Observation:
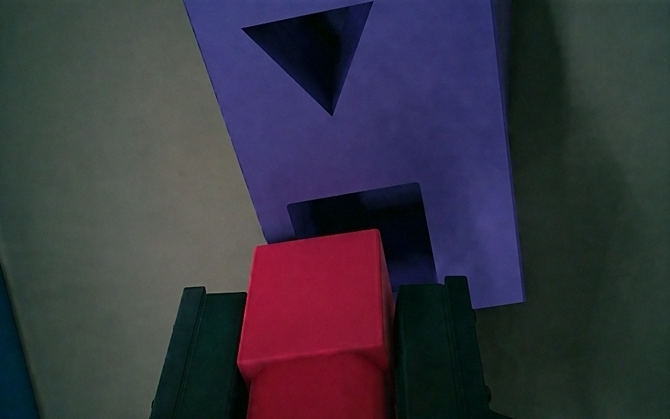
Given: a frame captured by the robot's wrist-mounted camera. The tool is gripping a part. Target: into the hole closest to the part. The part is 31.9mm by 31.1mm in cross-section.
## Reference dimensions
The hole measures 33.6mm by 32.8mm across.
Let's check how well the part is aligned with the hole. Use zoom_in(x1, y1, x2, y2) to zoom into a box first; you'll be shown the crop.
zoom_in(180, 39, 560, 419)
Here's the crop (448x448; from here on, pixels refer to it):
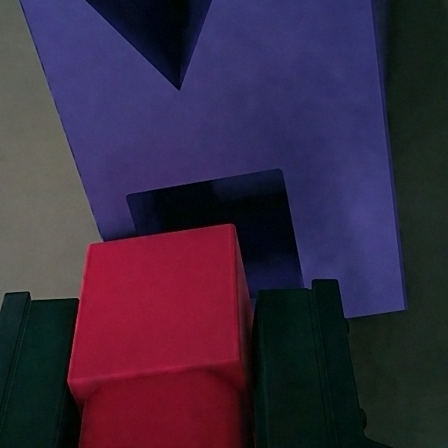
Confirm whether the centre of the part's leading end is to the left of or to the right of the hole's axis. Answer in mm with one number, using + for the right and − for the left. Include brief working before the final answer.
Leading end at (175, 290), hole at (218, 244)
Gap along the axis ≈ 5.4 mm
Pushed straight in, it lands at (175, 274)
Its miss has a component of 42.3 px to the left
Scale that way ≈ 4.59 px/mm
Offset = 42.3 / 4.59 = 9.2 mm
Answer: -9.2
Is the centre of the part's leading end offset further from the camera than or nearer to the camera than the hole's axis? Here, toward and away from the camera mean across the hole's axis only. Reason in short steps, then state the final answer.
Leading end at (175, 290), hole at (218, 244)
Gap along the axis ≈ 5.4 mm
Pushed straight in, it lands at (175, 274)
Its miss has a component of 30.4 px further from the camera
Scale that way ≈ 3.55 px/mm
Offset = 30.4 / 3.55 = 8.6 mm
Answer: Further
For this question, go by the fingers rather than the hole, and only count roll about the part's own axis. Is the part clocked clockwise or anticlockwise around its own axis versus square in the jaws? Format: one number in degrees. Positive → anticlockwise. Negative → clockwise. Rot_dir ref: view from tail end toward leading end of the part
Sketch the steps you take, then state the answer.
Across its leading end, its midline runs from (105, 300) to (246, 280)
Square in the fingers, that would run from (103, 293) to (247, 287)
So it's rolled about 7° anticlockwise
Answer: 7
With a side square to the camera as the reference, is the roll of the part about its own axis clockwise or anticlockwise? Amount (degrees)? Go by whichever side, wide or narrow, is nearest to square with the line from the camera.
Anticlockwise, 13 deg
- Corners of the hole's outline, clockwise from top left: (124, 194), (281, 167), (305, 290), (161, 312)
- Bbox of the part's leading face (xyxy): [86, 222, 257, 352]
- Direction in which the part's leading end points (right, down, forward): [0.02, -0.58, 0.81]
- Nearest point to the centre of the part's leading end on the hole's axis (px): (218, 260)
